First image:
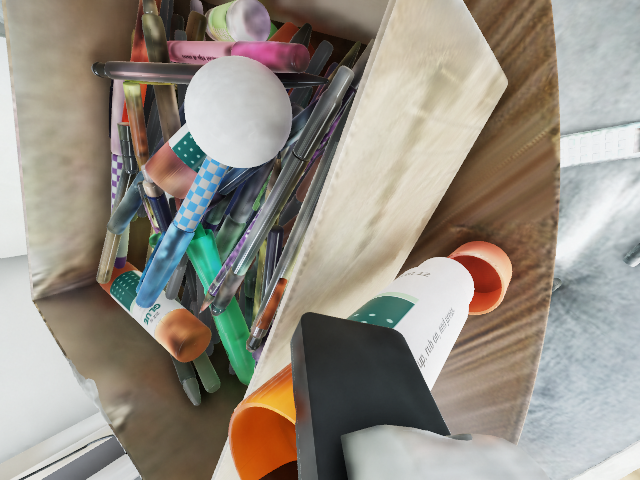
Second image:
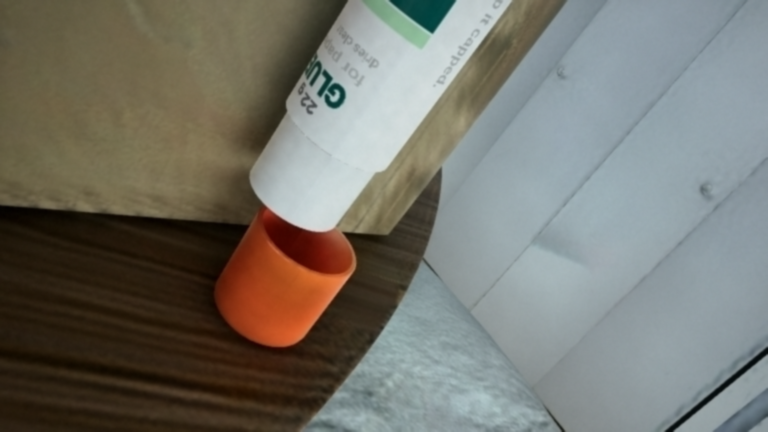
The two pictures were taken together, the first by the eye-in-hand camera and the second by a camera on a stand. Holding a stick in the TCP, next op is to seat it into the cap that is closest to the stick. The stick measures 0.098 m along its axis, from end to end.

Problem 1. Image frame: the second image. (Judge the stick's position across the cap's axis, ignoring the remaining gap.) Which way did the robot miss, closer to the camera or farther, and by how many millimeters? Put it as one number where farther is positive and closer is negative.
+2.1 mm
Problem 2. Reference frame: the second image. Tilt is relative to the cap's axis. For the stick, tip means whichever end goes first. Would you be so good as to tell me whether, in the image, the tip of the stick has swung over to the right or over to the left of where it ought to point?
It has swung 2° over to the left.
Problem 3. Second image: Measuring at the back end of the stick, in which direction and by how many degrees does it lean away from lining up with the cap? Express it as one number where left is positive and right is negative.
-2°
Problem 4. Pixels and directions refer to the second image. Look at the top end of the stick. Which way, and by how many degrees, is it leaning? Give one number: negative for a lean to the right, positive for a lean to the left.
-2°
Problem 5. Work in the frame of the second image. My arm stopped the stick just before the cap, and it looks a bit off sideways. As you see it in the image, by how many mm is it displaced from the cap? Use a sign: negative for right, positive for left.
+8.0 mm
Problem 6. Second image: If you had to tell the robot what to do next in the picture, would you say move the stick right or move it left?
I'd say move it right.
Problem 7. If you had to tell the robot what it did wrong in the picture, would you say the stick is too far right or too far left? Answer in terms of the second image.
I'd say it's too far left.
